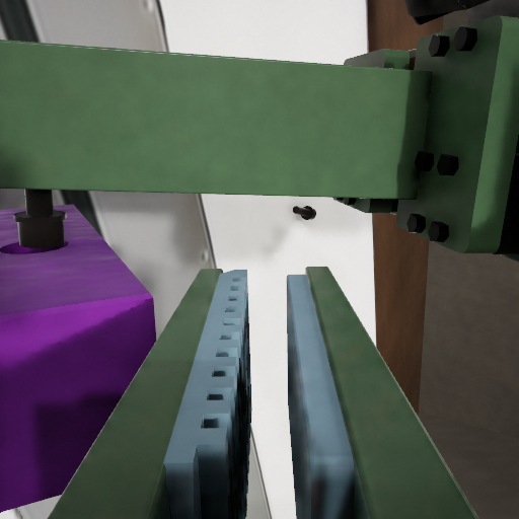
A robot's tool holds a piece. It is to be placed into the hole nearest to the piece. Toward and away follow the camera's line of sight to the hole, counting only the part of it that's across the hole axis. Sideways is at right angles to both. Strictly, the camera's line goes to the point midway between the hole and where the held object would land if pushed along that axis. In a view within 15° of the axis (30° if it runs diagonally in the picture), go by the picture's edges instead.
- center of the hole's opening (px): (34,246)
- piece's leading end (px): (42,243)
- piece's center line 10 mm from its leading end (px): (38,193)
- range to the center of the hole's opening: 11.3 cm
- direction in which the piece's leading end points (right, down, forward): [-0.03, 0.97, 0.25]
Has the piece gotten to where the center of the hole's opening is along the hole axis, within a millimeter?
yes
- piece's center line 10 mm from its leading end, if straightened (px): (36,193)
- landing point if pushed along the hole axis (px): (42,245)
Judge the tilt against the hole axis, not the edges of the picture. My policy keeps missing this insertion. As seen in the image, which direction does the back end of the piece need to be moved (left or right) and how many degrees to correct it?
Left, 3 degrees
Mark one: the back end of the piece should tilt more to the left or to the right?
left
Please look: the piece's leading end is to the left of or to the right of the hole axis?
right
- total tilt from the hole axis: 3 degrees
